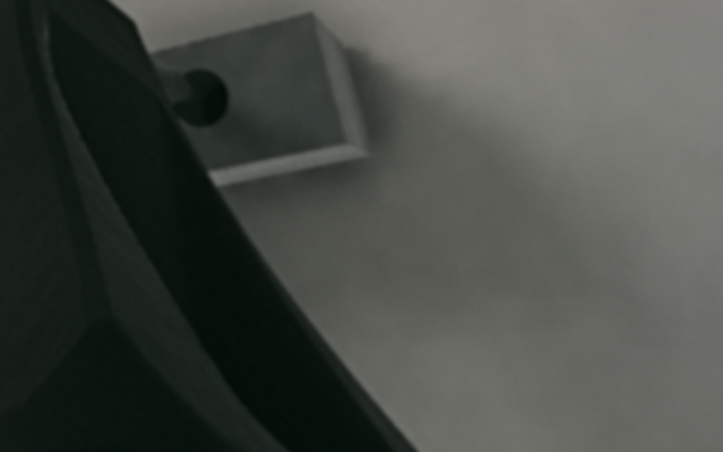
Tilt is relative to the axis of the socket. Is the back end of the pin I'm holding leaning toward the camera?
No.

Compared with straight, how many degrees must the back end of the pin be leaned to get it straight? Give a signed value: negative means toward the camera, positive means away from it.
-12°

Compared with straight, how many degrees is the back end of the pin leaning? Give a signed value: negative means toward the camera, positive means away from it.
+12°

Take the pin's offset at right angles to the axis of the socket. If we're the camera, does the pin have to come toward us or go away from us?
toward us

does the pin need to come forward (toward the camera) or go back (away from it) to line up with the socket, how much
forward, 1.6 mm

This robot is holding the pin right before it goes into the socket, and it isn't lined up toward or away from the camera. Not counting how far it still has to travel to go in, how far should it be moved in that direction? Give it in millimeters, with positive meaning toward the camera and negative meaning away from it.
+1.6 mm
